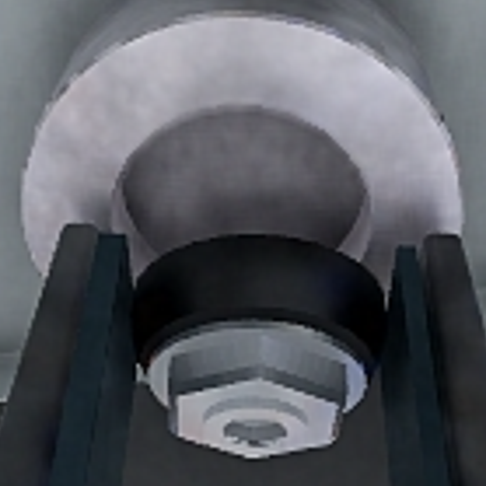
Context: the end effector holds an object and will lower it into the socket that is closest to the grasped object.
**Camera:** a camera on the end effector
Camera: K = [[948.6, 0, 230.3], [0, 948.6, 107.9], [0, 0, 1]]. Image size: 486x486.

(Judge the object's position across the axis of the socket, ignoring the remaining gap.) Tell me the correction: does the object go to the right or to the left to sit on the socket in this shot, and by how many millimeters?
To the left, 3 millimeters

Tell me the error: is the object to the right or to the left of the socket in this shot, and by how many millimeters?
To the right, 3 millimeters

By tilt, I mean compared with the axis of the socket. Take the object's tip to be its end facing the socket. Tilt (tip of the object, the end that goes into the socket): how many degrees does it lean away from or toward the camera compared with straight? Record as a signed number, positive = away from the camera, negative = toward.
-21°

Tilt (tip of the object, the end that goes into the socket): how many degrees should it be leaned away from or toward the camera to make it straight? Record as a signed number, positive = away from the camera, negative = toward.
21°

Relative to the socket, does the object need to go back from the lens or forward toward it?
Forward toward the lens, 6 mm.
